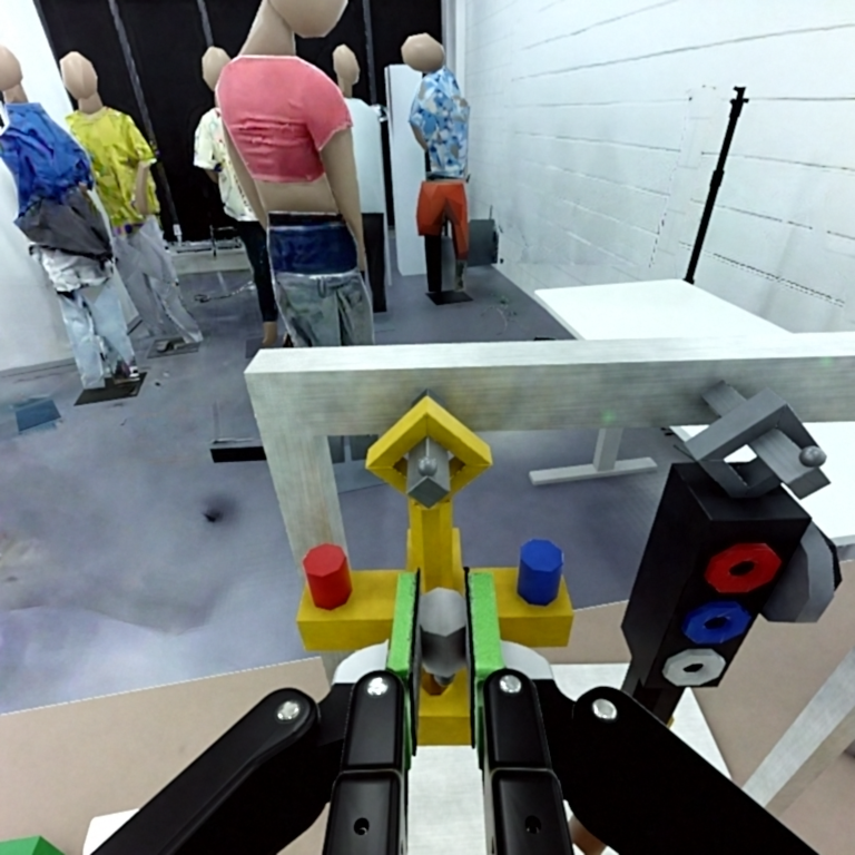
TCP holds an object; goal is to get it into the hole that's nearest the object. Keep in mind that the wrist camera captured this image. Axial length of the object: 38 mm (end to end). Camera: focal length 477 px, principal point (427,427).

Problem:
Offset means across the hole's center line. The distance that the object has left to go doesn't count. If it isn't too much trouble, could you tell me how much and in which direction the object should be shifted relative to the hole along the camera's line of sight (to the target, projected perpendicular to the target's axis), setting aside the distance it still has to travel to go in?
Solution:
2.7 mm away from the camera

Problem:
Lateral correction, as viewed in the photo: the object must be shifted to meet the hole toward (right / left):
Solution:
Left

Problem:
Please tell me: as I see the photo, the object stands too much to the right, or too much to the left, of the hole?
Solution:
Too much to the right

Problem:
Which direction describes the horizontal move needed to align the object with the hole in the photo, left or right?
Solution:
Left
